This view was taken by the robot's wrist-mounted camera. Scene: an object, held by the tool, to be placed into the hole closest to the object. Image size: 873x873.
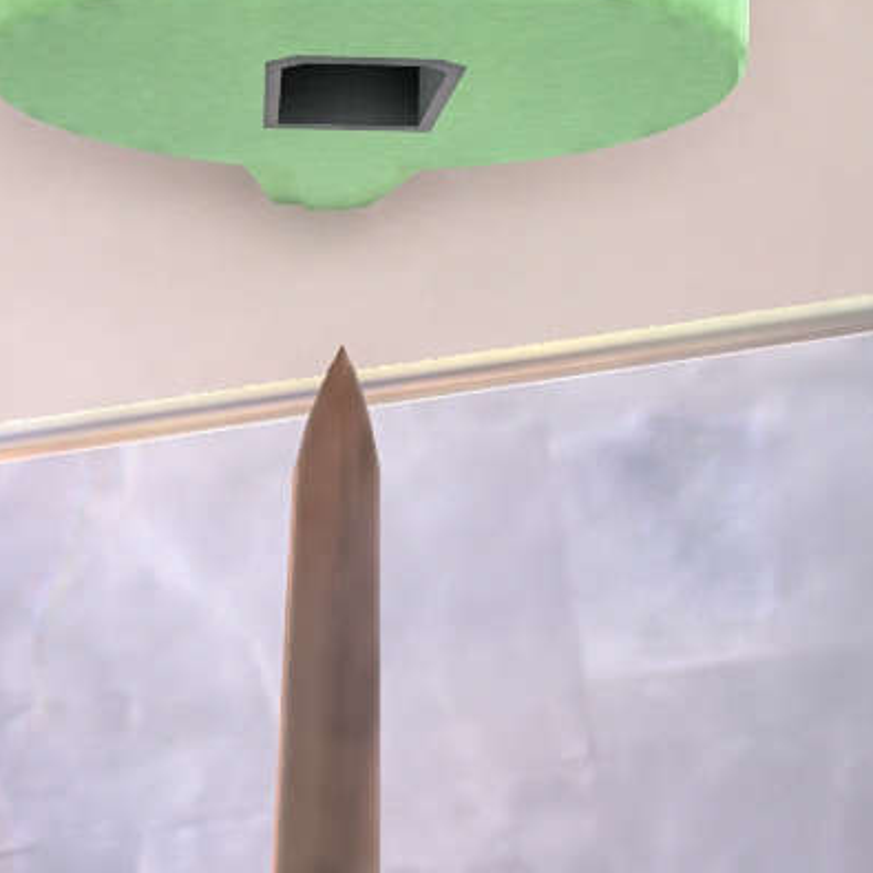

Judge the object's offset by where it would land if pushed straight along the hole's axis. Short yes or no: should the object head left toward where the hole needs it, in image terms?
No
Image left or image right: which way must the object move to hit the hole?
Image right
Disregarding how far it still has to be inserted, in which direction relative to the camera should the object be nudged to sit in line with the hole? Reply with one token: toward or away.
away
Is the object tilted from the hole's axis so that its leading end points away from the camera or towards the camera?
away
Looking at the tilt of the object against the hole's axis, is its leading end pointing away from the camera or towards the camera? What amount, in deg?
away, 6°
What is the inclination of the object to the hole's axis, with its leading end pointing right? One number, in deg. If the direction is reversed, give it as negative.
1
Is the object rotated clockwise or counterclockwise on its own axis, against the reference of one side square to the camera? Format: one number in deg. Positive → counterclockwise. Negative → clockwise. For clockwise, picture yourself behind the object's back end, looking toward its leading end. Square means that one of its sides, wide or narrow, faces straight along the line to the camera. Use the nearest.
-3
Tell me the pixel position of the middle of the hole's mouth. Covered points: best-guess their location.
[356, 97]
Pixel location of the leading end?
[337, 356]
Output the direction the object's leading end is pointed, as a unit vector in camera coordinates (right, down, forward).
[0.03, -0.99, 0.10]
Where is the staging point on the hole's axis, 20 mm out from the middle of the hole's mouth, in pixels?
[351, 382]
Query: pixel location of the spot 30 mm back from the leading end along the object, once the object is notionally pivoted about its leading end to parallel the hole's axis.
[329, 796]
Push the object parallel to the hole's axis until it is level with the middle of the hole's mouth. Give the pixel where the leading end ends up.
[341, 87]
